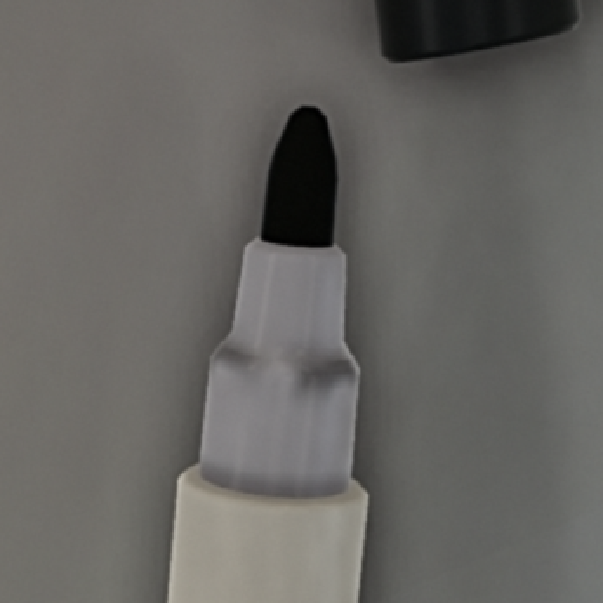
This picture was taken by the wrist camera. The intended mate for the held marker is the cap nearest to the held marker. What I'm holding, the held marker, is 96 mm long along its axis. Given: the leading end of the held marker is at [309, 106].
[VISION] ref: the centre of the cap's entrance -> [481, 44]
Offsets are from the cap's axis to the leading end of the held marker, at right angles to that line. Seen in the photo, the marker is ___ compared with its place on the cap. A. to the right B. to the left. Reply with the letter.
B
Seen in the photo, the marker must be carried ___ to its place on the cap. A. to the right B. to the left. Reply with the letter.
A
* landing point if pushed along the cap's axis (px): [305, 79]
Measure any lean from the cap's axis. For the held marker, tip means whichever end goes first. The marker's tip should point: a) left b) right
a
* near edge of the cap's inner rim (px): [485, 47]
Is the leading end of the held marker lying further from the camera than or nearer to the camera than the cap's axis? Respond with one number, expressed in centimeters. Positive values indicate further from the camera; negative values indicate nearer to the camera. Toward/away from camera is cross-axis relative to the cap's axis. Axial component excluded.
-0.3
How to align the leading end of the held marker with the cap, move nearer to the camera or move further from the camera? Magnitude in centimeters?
0.3 cm further
